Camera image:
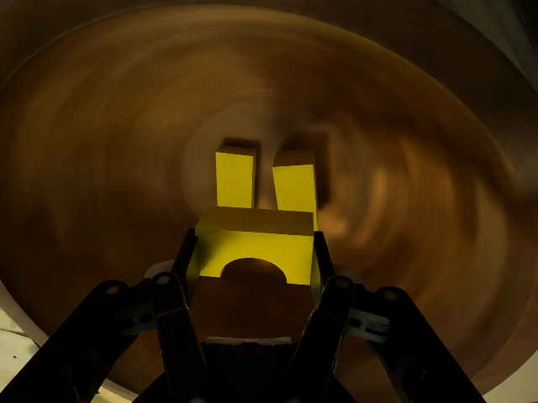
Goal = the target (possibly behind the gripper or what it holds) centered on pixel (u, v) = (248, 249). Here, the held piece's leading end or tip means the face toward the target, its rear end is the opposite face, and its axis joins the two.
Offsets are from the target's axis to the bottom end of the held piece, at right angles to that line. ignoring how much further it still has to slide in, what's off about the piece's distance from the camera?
it's too close
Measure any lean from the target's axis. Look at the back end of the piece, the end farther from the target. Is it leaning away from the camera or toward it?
Toward it
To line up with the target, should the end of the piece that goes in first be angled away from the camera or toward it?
toward
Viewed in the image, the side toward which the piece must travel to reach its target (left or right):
Left
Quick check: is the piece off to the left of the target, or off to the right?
It's off to the right.
